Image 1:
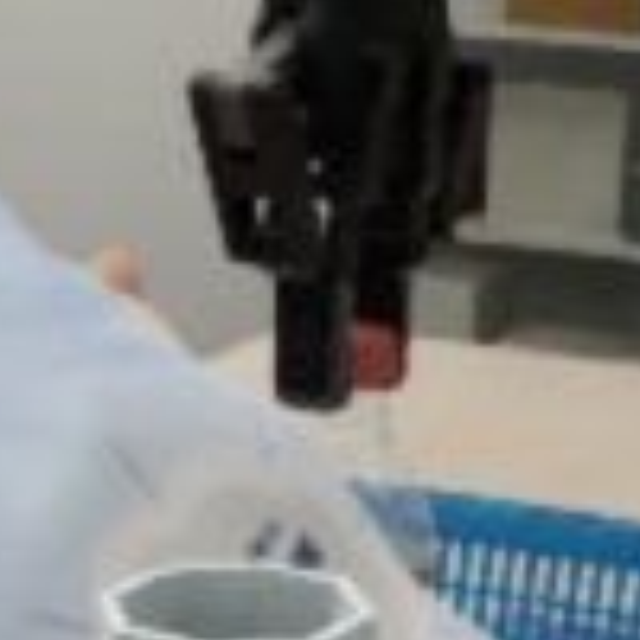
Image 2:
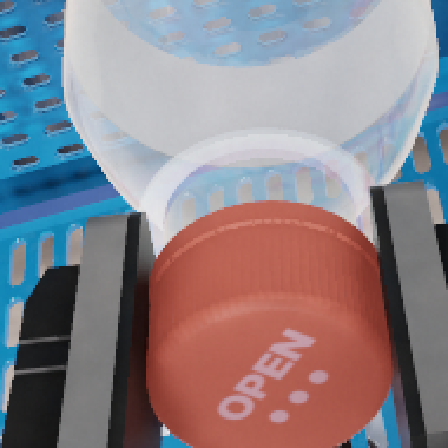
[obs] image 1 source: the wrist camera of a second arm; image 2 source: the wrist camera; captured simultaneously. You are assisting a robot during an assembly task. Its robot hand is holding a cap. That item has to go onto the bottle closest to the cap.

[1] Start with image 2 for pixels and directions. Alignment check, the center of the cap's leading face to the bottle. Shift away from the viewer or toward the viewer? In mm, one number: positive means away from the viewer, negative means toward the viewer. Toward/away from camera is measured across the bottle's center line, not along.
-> -0.2

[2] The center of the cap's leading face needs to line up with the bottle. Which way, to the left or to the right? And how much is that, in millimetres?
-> left, 0.4 mm
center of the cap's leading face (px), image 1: [344, 379]
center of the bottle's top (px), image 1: [342, 409]
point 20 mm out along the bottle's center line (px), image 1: [344, 344]
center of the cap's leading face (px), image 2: [266, 287]
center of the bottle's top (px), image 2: [261, 232]
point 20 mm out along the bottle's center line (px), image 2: [267, 357]
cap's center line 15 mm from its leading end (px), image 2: [271, 389]
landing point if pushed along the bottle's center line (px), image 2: [263, 233]
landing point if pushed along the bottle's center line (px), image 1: [343, 409]
